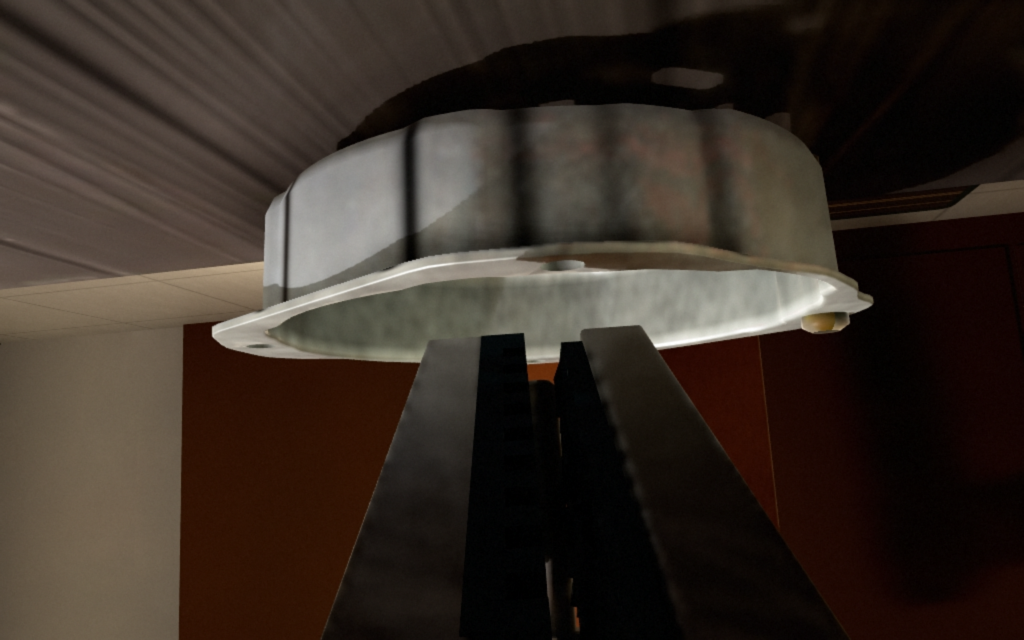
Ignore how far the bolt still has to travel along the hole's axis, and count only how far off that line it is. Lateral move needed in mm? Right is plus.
3.5 mm

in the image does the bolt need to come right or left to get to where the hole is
right

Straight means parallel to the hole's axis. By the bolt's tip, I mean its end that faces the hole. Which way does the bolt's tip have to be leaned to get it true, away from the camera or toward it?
Toward

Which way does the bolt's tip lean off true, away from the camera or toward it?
Away

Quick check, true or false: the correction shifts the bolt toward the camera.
True

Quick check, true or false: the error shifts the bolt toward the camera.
False
